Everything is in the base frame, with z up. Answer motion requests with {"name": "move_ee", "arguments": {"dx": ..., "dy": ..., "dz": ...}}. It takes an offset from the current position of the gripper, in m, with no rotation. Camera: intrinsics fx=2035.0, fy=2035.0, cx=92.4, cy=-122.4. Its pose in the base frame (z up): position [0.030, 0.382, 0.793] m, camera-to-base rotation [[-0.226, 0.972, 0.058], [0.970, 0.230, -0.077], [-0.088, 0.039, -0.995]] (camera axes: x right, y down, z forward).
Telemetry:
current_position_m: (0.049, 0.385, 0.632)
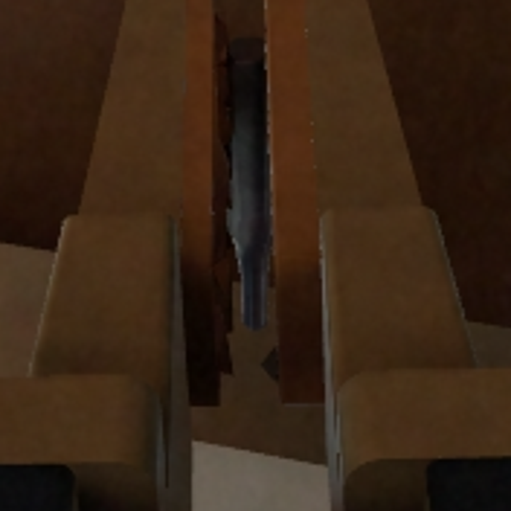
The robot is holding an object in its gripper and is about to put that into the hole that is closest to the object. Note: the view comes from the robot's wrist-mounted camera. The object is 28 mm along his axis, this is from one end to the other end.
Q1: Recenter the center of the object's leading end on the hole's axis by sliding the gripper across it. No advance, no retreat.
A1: {"name": "move_ee", "arguments": {"dx": -0.002, "dy": 0.003, "dz": -0.002}}
